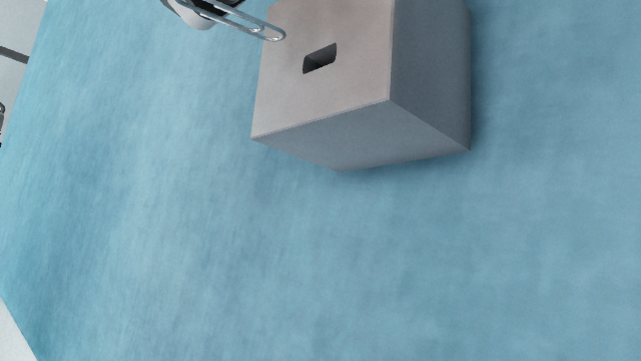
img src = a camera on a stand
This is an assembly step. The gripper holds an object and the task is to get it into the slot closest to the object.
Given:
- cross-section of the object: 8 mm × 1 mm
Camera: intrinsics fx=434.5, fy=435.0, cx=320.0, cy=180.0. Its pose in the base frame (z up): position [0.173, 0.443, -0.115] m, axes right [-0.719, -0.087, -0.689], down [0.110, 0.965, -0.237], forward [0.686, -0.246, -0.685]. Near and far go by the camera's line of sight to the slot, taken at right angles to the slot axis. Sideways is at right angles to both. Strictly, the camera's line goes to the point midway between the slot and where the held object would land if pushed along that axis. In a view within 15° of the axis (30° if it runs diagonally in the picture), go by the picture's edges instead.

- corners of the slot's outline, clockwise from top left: [303, 56], [337, 41], [335, 61], [301, 75]
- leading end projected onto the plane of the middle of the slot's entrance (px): [317, 60]
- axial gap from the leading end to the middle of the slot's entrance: 13 mm
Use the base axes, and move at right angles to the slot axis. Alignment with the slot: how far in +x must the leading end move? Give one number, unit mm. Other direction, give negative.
0
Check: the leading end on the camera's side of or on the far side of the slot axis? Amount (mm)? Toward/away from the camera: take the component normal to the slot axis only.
0 mm
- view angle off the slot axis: 53.6°
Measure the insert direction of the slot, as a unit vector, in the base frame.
[0.00, 0.00, -1.00]
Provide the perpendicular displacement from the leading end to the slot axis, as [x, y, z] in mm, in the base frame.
[-0.5, -0.3, 0.0]
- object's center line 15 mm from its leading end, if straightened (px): [234, 8]
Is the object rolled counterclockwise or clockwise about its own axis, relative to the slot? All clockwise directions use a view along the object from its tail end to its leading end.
clockwise
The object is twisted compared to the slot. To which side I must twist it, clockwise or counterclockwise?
Counterclockwise
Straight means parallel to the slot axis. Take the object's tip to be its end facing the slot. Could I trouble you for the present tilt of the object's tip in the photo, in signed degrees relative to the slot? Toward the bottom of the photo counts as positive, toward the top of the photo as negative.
-7.7°
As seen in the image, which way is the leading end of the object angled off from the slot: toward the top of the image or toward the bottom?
top
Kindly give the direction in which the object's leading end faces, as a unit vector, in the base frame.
[-0.09, -0.10, -0.99]
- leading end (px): [283, 38]
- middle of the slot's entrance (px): [319, 58]
